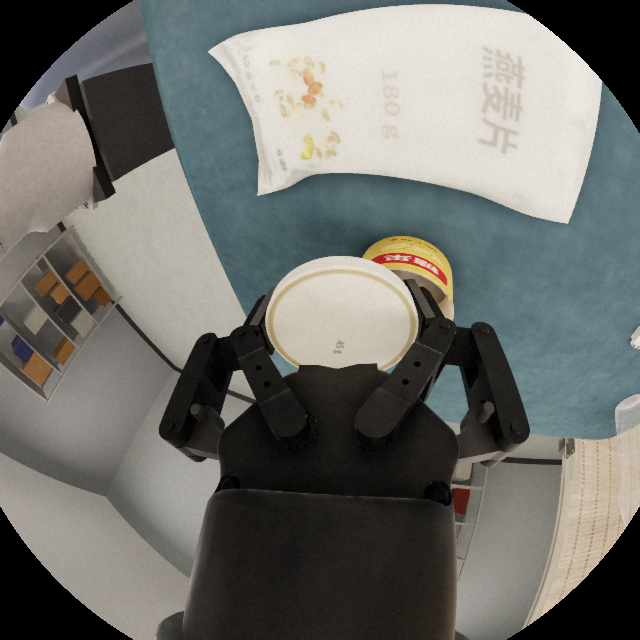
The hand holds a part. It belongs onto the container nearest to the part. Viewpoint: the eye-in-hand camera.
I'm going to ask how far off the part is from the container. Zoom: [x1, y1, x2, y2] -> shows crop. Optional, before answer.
[170, 60, 530, 420]
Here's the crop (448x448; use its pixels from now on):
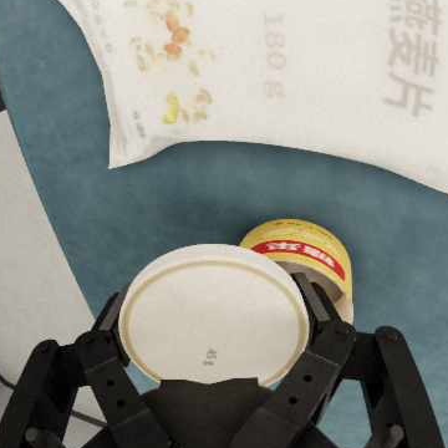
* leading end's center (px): (213,326)
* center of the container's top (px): (284,314)
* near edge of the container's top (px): (304,262)
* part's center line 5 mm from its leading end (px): (213,334)
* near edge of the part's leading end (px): (223,244)
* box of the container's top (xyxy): [219, 258, 353, 356]
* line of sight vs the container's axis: 47°
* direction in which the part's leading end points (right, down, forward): [0.09, -0.66, 0.75]
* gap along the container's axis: 0.0345 m
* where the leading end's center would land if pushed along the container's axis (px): (234,272)
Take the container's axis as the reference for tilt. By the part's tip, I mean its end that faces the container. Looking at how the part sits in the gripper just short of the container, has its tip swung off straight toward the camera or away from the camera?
Its tip has swung 11° away from the camera.
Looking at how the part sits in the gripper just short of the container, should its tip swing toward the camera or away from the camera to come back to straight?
Its tip should swing 11° toward the camera.
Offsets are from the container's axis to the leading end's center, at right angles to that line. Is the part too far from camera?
No
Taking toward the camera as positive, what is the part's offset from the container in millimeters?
18.6 mm
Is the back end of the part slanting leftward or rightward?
It slants rightward.
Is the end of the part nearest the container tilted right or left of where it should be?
left
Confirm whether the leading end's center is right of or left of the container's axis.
left
